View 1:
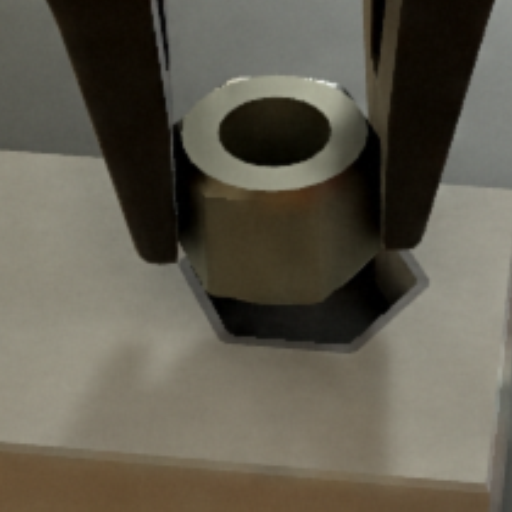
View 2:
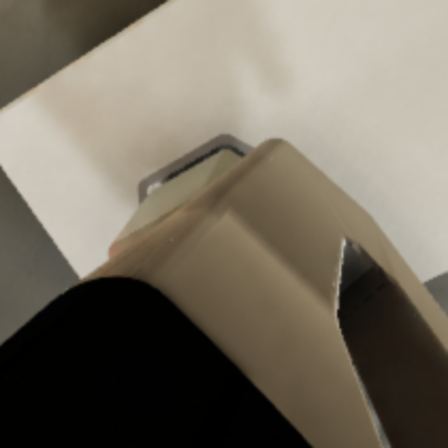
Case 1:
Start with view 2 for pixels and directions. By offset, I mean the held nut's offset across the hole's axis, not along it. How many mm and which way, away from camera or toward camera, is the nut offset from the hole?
3 mm toward the camera.
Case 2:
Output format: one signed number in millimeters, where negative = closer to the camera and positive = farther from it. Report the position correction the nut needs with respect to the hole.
3
